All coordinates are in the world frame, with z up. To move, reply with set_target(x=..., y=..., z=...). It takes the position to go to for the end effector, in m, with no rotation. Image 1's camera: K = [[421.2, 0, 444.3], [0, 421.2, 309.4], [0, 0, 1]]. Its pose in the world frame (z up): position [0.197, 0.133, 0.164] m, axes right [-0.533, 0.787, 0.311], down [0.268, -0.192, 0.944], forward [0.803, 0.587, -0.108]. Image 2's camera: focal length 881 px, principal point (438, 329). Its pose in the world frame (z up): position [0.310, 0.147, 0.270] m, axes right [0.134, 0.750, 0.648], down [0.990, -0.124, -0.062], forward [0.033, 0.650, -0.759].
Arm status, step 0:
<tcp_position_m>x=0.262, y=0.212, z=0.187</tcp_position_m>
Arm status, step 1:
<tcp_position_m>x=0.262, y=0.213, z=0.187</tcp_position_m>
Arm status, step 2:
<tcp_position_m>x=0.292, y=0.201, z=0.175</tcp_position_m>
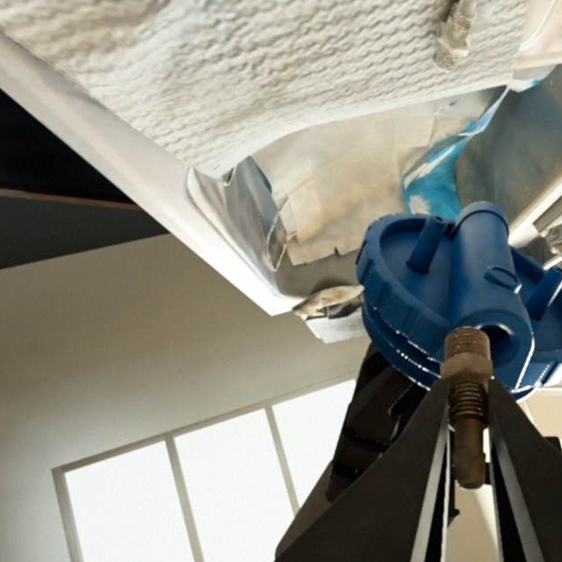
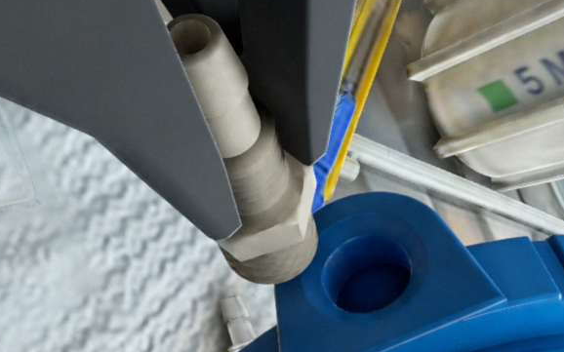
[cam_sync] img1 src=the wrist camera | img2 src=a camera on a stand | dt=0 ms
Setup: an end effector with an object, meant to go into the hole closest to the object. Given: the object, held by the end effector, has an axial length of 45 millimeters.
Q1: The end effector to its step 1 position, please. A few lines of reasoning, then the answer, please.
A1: Now at x=0.292, y=0.201, z=0.175
Move by x=-0.030, y=0.012, z=0.012
x: 0.292 - 0.030 = 0.262
y: 0.201 + 0.012 = 0.213
z: 0.175 + 0.012 = 0.187
Answer: set_target(x=0.262, y=0.213, z=0.187)

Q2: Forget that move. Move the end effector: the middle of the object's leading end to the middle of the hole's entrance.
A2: set_target(x=0.297, y=0.214, z=0.179)
